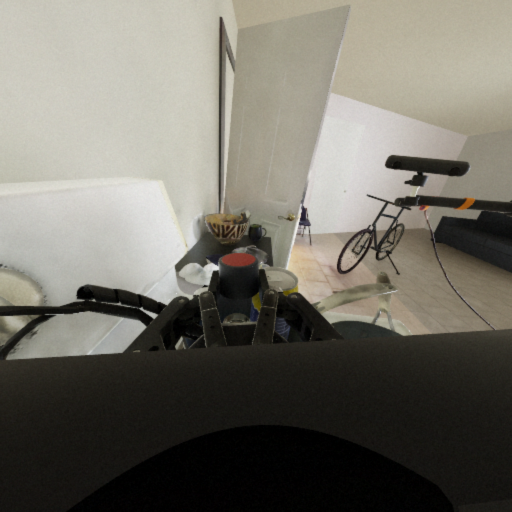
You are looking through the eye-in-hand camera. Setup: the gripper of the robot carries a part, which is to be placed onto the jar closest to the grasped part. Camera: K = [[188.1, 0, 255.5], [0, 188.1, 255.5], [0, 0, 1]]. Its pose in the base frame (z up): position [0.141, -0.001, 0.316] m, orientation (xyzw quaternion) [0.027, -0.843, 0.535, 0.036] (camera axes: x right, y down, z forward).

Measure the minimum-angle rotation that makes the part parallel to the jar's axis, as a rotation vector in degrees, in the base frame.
[-3, -4, 0]
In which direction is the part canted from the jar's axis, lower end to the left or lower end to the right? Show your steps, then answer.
Lower end at (239, 288)
30 mm back along its center line: (238, 262)
If it were straight, that would be at (240, 263)
The difference has a component of 2.1 px to the left
At about 0.99 px/mm, that's 2.1 / 0.99 = 2.1 mm
Its tail end leans asin(2.1 / 30) = 4° that way, so its lower end points to the right
Final answer: Right
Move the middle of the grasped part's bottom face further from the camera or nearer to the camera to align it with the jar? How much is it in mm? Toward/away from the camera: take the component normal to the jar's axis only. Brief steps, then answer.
Lower end at (239, 288), jar at (237, 322)
Gap along the axis ≈ 48.5 mm
Pushed straight on, it lands at (237, 321)
Its miss has a component of 1.1 px further from the camera
Scale that way ≈ 0.63 px/mm
Offset = 1.1 / 0.63 = 1.7 mm
Final answer: Nearer, 1.7 mm
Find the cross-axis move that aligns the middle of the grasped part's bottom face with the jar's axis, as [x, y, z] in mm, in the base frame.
[-0.1, 1.8, 0.0]
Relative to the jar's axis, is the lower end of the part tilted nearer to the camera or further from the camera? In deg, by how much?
Nearer, 3°
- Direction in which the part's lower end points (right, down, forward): [-0.02, 0.93, 0.37]
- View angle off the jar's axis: 45°
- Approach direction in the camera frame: [-0.09, 0.90, 0.42]
